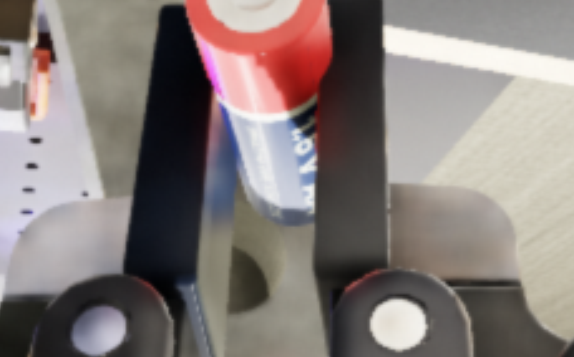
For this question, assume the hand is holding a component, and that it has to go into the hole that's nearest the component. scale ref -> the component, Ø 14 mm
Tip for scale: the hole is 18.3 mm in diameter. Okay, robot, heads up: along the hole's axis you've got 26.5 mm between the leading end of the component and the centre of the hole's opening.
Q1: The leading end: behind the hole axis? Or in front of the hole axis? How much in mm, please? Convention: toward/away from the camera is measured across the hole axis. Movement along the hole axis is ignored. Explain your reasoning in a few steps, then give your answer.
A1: Leading end at (295, 179), hole at (228, 255)
Gap along the axis ≈ 26.5 mm
Pushed straight in, it lands at (268, 247)
Its miss has a component of 21.2 px away from the viewer
Scale that way ≈ 6.14 px/mm
Offset = 21.2 / 6.14 = 3.5 mm
Answer: behind, 3.5 mm
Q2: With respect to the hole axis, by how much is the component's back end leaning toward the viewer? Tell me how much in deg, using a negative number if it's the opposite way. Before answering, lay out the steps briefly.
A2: Leading end at (295, 179)
30 mm back along its center line: (273, 80)
If it were straight, that would be at (337, 74)
The difference has a component of 23.5 px toward the viewer
At about 7.53 px/mm, that's 23.5 / 7.53 = 3.1 mm
Its back end leans asin(3.1 / 30) = 6° that way, so its leading end points away from the viewer
Answer: 6
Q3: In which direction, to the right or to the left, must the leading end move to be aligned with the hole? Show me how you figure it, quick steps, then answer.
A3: Leading end at (295, 179), hole at (228, 255)
Gap along the axis ≈ 26.5 mm
Pushed straight in, it lands at (268, 247)
Its miss has a component of 34.3 px to the right
Scale that way ≈ 6.4 px/mm
Offset = 34.3 / 6.4 = 5.4 mm
Answer: left
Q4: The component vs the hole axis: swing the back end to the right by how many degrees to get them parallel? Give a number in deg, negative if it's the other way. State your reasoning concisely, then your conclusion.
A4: Leading end at (295, 179)
30 mm back along its center line: (273, 80)
If it were straight, that would be at (337, 74)
The difference has a component of 58.1 px to the left
At about 8.73 px/mm, that's 58.1 / 8.73 = 6.7 mm
Its back end leans asin(6.7 / 30) = 13° that way, so its leading end points to the right
Answer: 13
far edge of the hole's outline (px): (248, 203)
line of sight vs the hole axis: 21°
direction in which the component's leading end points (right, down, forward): [0.08, 0.53, 0.84]
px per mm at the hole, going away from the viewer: 6.2
